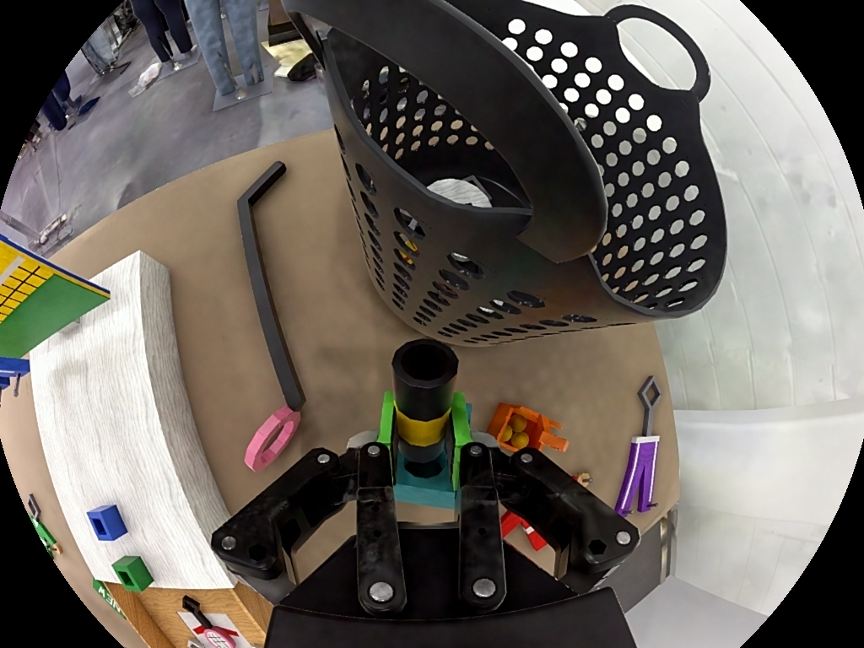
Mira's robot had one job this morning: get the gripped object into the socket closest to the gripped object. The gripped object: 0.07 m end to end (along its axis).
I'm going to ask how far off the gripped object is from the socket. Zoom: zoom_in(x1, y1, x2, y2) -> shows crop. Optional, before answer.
zoom_in(360, 330, 540, 510)
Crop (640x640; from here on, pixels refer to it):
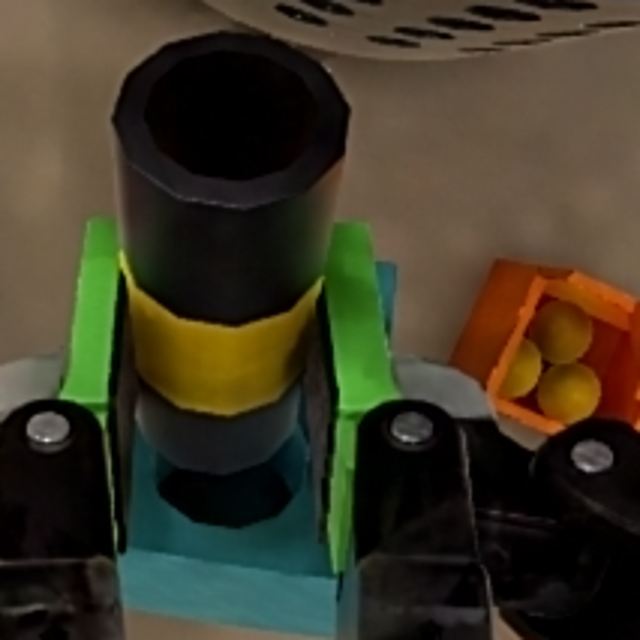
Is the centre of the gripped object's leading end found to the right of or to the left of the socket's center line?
left
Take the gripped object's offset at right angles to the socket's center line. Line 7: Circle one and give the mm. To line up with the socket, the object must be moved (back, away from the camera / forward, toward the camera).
Forward, toward the camera, 4 mm
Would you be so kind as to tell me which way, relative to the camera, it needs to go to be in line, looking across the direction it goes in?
Toward the camera
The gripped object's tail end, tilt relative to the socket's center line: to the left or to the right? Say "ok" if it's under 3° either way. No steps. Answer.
ok
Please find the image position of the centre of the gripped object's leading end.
[215, 401]
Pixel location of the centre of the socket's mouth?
[228, 454]
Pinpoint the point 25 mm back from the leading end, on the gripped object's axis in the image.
[220, 322]
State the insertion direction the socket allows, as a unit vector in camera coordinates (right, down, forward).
[-0.05, 0.76, 0.65]
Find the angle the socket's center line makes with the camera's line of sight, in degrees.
25°
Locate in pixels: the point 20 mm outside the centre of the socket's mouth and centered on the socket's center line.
[231, 401]
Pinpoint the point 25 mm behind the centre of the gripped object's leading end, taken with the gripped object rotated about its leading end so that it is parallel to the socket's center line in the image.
[219, 320]
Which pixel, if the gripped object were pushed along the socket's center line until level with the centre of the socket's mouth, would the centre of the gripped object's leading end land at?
[214, 433]
